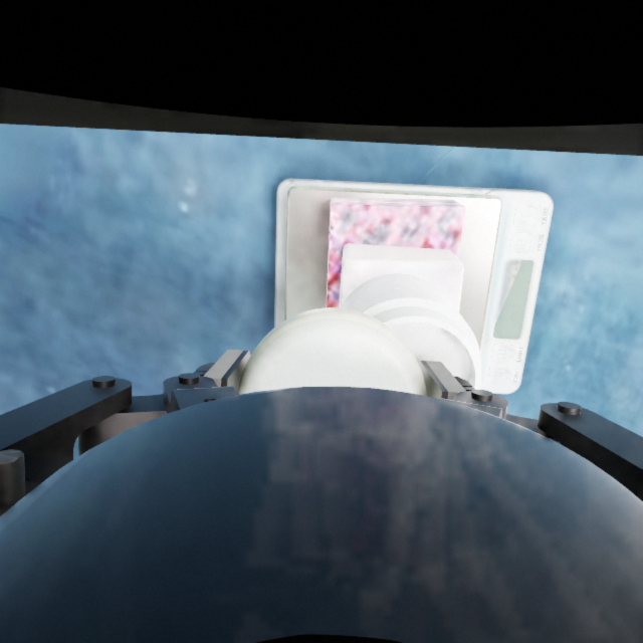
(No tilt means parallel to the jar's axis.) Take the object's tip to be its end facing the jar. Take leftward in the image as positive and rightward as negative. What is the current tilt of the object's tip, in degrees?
2°
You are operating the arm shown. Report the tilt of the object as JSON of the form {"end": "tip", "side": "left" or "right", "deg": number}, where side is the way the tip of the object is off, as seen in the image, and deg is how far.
{"end": "tip", "side": "left", "deg": 2}
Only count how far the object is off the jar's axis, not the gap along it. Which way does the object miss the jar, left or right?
left
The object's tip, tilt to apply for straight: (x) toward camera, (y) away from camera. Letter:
x
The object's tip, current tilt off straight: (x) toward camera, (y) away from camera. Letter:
y
